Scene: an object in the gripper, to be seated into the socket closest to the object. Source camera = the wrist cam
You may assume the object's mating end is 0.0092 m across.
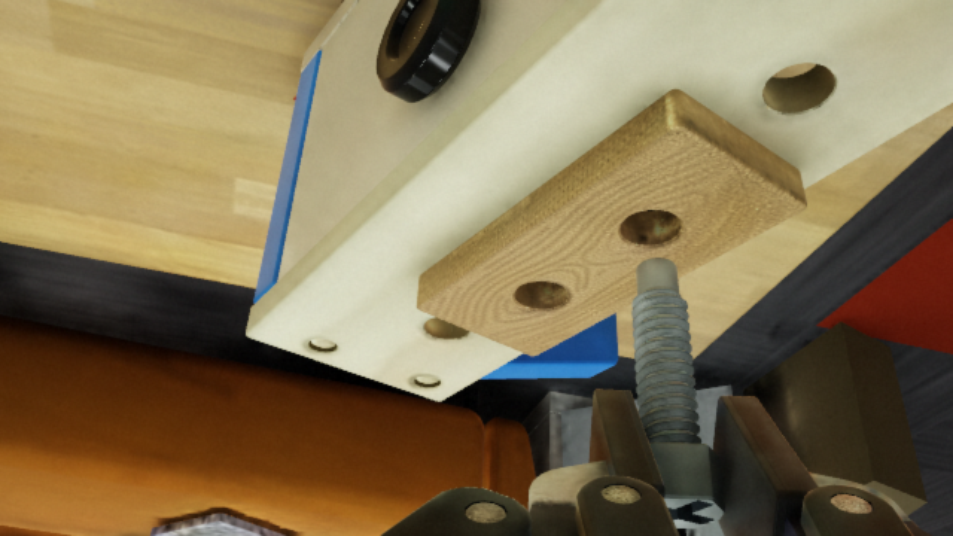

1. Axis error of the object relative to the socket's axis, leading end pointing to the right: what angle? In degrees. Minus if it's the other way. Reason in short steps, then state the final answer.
Leading end at (656, 267)
50 mm back along its center line: (675, 501)
If it were straight, that would be at (676, 501)
The difference has a component of 1.7 px to the left
At about 5.75 px/mm, that's 1.7 / 5.75 = 0.3 mm
Its rear end leans asin(0.3 / 50) = 0° that way
=> 0
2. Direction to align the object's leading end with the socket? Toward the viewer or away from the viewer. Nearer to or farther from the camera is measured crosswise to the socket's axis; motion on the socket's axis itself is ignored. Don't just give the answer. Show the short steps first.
Leading end at (656, 267), socket at (650, 229)
Gap along the axis ≈ 11.2 mm
Pushed straight in, it lands at (652, 224)
Its miss has a component of 5.0 px toward the viewer
Scale that way ≈ 2.71 px/mm
Offset = 5.0 / 2.71 = 1.8 mm
=> Away
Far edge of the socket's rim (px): (652, 246)
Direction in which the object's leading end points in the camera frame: [0.04, -0.83, 0.55]
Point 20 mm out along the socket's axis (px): (657, 308)
